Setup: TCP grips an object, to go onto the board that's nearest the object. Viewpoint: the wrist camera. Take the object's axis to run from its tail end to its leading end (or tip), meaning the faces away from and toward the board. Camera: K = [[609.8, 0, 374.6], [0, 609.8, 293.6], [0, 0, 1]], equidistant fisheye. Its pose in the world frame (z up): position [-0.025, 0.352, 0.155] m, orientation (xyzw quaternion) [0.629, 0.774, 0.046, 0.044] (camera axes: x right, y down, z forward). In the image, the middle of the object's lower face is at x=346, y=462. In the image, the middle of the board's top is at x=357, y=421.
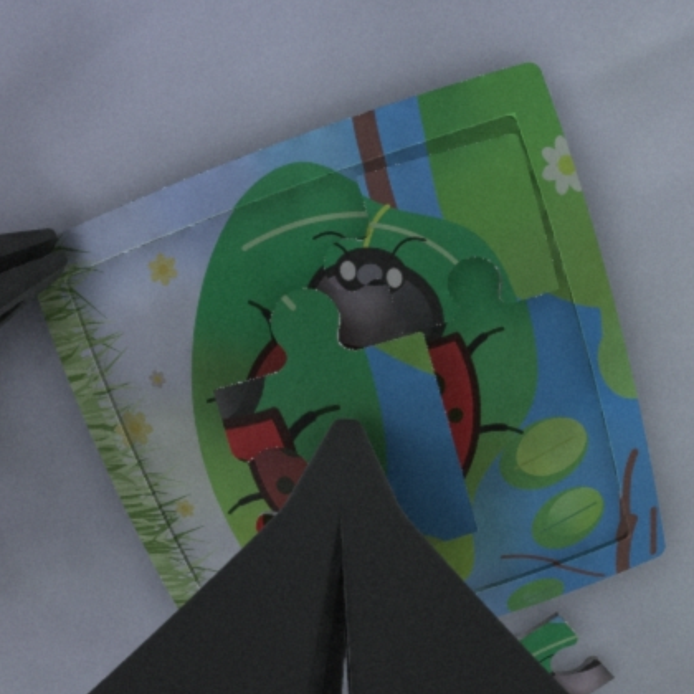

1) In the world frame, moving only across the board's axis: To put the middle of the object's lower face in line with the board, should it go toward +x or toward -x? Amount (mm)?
+x, 6.0 mm

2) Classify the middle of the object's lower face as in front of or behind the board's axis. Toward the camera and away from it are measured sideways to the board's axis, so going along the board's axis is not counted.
In front

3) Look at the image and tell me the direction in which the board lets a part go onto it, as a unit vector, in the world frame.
[0.00, 0.00, -1.00]

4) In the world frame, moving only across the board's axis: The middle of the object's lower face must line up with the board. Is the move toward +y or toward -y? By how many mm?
+y, 1.6 mm

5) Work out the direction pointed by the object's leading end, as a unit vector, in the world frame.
[0.20, 0.02, -0.98]

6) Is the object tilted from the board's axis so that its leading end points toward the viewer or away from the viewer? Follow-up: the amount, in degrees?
Away, 11.6°

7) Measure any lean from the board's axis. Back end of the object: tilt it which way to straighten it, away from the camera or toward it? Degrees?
Away from the camera, 11.6°

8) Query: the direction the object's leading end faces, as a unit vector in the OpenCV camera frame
[-0.02, 0.07, 1.00]

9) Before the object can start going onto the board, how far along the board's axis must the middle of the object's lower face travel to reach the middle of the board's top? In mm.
42.3 mm
